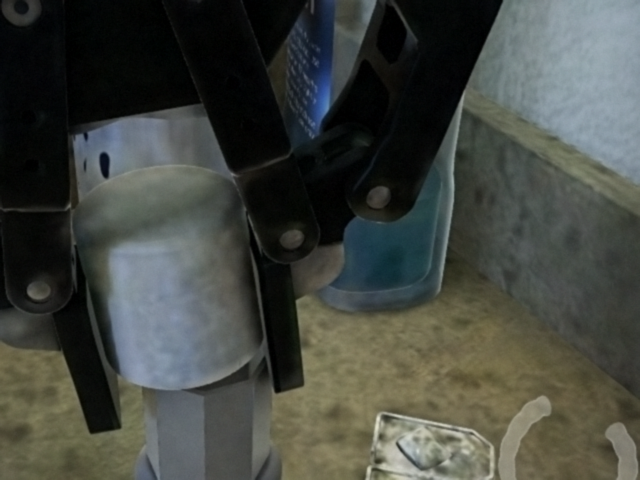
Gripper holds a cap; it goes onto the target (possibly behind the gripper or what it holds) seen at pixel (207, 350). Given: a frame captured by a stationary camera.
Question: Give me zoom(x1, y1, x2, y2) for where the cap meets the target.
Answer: zoom(40, 170, 350, 480)
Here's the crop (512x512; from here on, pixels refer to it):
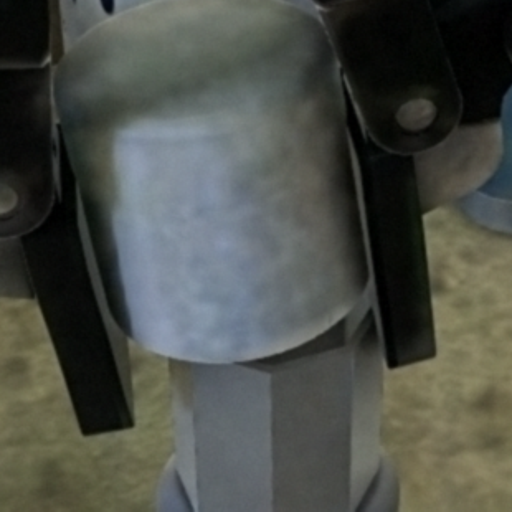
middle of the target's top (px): (276, 298)
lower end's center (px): (242, 284)
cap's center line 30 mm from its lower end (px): (206, 95)
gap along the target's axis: 5 mm
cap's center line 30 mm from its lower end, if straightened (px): (237, 95)
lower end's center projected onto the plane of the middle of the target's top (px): (242, 310)

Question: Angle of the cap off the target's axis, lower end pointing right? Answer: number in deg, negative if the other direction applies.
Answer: 7

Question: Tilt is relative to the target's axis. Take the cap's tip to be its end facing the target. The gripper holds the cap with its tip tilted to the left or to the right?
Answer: The tip is tilted to the right.

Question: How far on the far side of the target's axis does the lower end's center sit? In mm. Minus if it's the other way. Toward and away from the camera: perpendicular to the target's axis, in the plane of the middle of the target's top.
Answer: -2

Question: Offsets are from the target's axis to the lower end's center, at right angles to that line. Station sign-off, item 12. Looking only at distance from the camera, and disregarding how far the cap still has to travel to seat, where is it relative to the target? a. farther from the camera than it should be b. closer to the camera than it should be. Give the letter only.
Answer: b

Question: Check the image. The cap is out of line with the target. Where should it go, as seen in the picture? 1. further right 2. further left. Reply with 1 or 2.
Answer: 1

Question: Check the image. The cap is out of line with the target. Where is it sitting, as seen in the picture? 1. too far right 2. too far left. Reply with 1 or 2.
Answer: 2
